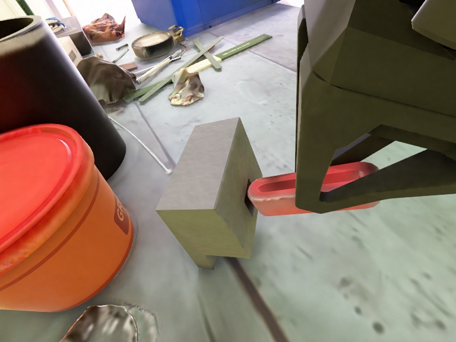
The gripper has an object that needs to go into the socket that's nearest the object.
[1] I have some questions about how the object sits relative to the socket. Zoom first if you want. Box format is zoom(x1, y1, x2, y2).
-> zoom(210, 140, 360, 290)
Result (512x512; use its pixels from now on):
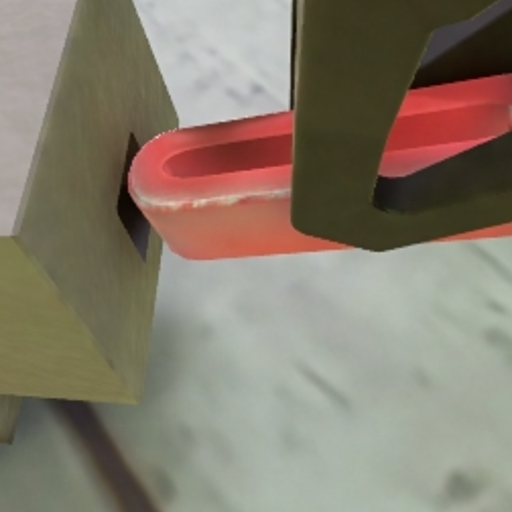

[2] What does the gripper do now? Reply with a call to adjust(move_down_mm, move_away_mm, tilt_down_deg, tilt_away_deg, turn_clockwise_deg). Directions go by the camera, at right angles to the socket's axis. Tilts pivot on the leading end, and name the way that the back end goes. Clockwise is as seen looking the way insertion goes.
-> adjust(-0.4, 4.3, 5, 5, 1)

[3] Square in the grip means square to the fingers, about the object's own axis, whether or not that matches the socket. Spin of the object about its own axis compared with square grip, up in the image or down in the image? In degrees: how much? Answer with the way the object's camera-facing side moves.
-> 1 degree down

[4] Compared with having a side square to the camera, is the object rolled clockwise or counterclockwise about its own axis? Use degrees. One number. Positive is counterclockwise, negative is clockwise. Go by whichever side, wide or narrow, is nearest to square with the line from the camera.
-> -35
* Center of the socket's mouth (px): (138, 196)
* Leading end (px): (145, 198)
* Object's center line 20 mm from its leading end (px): (256, 184)
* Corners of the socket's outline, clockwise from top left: (131, 128), (156, 184), (145, 264), (115, 211)
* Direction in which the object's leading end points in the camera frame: [-0.87, 0.17, 0.47]
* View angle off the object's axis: 67 degrees
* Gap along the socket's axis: 2.7 mm
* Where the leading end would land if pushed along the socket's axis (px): (130, 199)
